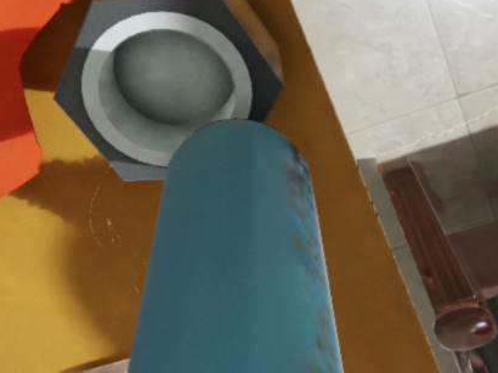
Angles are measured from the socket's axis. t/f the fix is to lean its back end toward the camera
true
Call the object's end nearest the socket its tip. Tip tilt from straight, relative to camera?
6° toward the camera.
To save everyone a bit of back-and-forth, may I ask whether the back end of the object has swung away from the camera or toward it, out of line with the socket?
Away
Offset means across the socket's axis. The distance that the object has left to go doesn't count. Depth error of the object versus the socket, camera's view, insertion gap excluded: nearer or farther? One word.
farther
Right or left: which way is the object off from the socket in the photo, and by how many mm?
Right, 27.7 mm
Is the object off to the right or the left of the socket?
It's off to the right.
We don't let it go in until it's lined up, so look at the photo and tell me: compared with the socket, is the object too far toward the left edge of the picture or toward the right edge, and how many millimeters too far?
Toward the right edge, 27.7 mm
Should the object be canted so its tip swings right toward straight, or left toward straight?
Right
